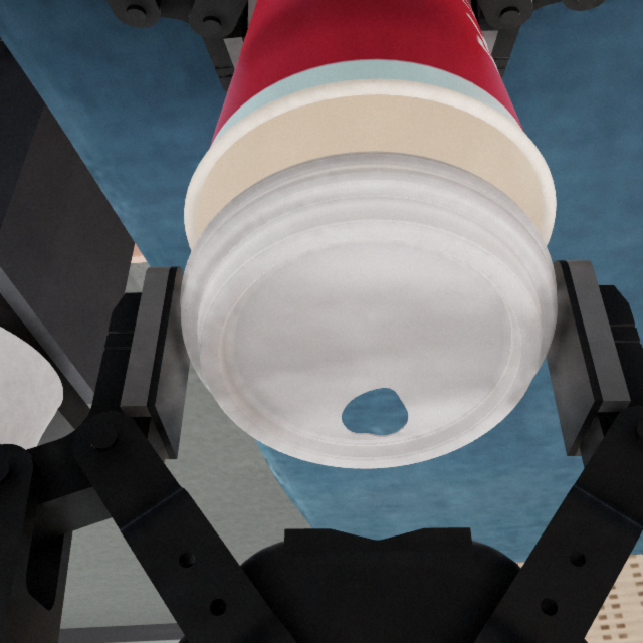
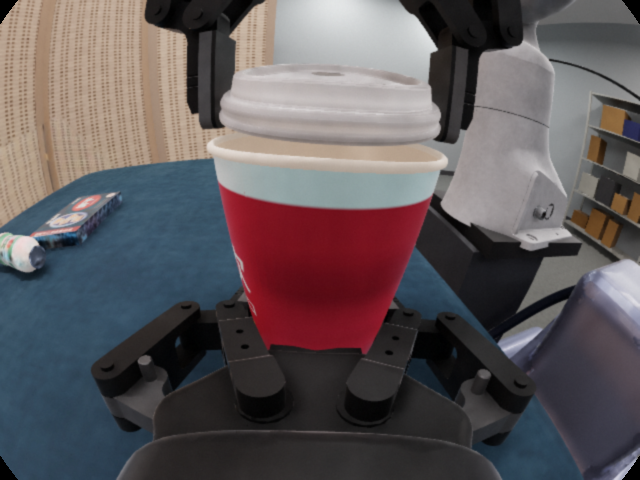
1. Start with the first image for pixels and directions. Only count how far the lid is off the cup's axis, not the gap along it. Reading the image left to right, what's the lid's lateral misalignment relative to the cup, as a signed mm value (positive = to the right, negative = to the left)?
-1.1 mm
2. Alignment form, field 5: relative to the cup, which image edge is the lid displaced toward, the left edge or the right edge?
Left edge
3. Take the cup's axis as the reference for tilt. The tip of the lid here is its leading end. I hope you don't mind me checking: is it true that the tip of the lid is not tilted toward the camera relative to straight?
Yes
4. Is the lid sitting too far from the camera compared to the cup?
Yes
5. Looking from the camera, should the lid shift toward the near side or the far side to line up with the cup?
Near side
